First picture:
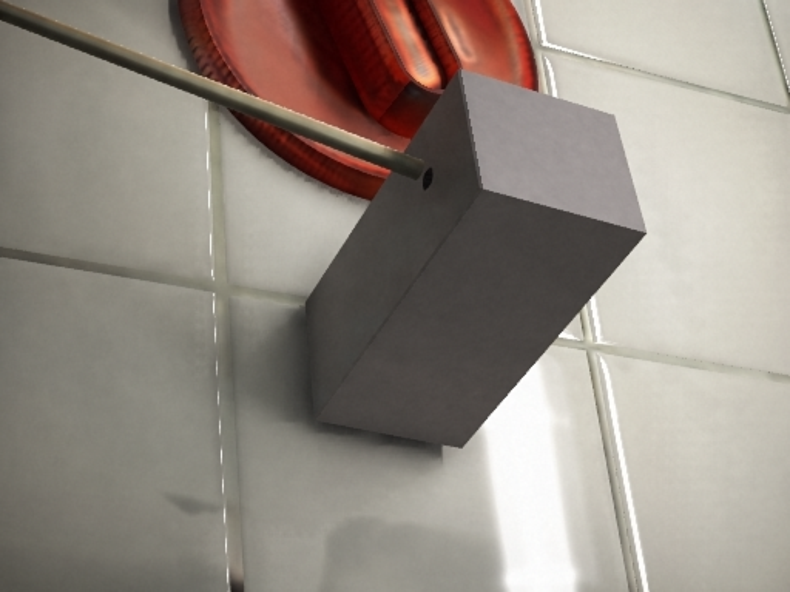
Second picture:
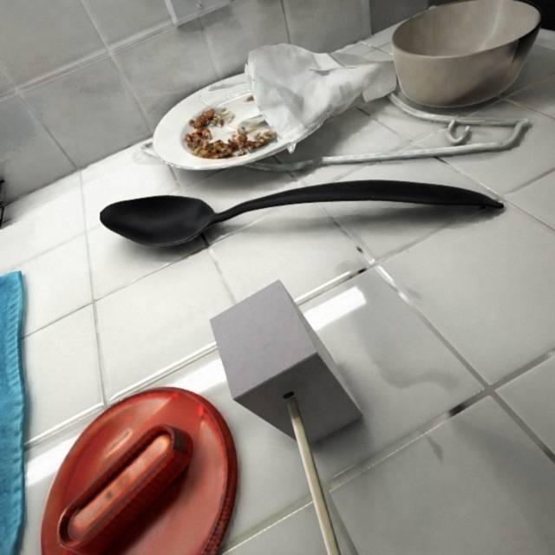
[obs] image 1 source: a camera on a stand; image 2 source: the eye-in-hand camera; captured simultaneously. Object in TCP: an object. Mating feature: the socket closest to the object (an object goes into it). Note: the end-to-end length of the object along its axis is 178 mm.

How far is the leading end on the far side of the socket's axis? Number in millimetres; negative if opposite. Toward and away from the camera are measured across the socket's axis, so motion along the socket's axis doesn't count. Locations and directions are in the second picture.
-2.7
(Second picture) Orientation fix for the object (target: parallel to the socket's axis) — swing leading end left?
Yes
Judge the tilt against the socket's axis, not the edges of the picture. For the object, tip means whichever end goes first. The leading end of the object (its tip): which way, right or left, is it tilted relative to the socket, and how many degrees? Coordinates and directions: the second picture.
Right, 7°
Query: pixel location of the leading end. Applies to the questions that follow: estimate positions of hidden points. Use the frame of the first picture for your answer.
(419, 170)
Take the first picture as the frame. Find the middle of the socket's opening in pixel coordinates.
(427, 178)
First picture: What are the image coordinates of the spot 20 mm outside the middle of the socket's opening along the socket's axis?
(348, 157)
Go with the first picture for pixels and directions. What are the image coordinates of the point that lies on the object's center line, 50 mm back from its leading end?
(214, 91)
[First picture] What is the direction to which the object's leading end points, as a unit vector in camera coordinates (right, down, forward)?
[0.89, 0.31, 0.34]
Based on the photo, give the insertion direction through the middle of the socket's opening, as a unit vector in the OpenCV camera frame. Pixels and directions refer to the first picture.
[0.90, 0.21, 0.39]
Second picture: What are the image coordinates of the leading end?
(291, 399)
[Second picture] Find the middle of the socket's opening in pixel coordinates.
(288, 395)
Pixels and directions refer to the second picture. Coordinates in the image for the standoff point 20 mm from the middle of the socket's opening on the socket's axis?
(307, 440)
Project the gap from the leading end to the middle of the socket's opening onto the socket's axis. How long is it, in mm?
3.5 mm
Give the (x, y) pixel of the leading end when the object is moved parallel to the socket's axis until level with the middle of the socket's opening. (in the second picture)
(288, 392)
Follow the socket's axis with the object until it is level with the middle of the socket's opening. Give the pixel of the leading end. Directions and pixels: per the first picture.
(433, 174)
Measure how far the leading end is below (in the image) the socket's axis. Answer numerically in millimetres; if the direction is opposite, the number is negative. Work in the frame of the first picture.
-1.3
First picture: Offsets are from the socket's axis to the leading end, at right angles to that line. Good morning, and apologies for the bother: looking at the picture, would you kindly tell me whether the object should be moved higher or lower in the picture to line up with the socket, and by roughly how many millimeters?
Lower, by 1.3 mm
